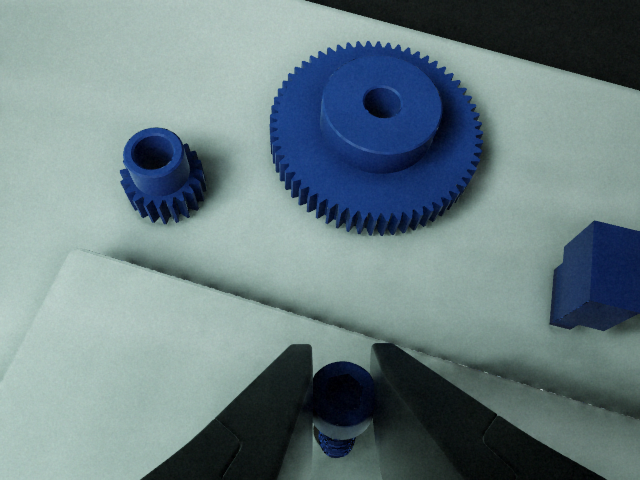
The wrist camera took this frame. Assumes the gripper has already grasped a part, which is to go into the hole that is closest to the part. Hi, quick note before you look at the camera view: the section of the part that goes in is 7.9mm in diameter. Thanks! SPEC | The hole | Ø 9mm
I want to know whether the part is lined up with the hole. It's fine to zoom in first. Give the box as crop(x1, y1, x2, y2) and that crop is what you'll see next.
crop(260, 360, 380, 480)
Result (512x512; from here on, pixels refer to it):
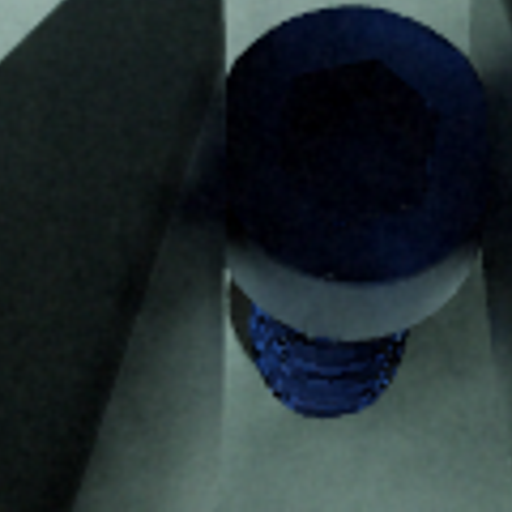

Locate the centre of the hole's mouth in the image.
(315, 295)

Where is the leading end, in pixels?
(326, 338)

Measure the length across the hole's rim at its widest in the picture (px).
181

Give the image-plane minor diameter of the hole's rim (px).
170

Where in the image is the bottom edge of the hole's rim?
(316, 387)

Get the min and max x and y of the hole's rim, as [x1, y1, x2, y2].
[229, 206, 400, 387]

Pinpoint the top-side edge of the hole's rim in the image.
(314, 206)

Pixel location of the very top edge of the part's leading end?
(324, 260)

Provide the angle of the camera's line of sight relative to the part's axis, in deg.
17

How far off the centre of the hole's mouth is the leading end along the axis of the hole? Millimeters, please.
Can't tell exactly when looking along the axis: probably 0 to 6 mm. A look from the side would settle it.

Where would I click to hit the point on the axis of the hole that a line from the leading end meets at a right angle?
(318, 291)

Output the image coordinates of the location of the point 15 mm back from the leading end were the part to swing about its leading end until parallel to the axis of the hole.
(353, 312)

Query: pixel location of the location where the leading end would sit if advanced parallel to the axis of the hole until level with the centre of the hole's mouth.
(322, 342)

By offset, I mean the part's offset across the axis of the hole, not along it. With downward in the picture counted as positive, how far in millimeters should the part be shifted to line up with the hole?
-2.3 mm

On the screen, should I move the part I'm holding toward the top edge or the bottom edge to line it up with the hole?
top

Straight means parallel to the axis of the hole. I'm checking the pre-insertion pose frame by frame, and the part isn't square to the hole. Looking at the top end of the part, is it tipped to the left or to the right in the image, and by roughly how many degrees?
To the left, about 2°

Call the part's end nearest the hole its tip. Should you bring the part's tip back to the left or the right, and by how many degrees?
The left, 2°

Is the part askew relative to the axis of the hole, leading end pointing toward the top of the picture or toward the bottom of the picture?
down

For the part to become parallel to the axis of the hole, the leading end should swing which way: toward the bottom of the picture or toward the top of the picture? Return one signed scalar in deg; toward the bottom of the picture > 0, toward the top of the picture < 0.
-12
